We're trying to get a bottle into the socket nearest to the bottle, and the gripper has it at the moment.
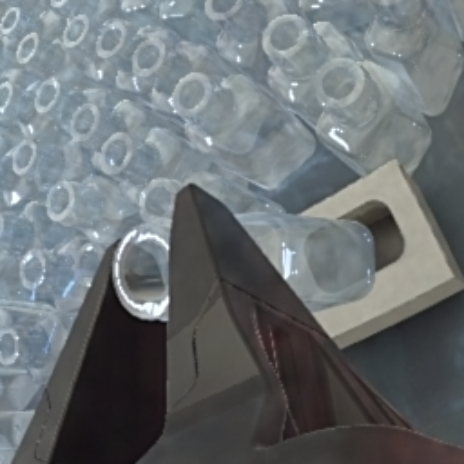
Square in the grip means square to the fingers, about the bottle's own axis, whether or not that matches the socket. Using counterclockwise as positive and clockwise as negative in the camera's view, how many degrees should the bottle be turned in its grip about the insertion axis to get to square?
+29°

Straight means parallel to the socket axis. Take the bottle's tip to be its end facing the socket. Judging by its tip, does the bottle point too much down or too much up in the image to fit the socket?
up

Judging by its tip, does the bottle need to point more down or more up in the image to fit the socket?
down

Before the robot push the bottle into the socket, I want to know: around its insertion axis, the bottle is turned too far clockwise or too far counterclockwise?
Too far clockwise

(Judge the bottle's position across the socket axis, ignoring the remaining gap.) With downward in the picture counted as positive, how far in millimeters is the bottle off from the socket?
+8 mm

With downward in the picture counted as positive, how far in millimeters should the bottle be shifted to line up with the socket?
-8 mm

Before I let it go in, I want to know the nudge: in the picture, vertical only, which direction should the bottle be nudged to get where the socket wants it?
Up

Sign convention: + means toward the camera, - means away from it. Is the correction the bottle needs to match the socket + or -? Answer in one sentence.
The correction is -.

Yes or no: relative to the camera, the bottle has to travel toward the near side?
No
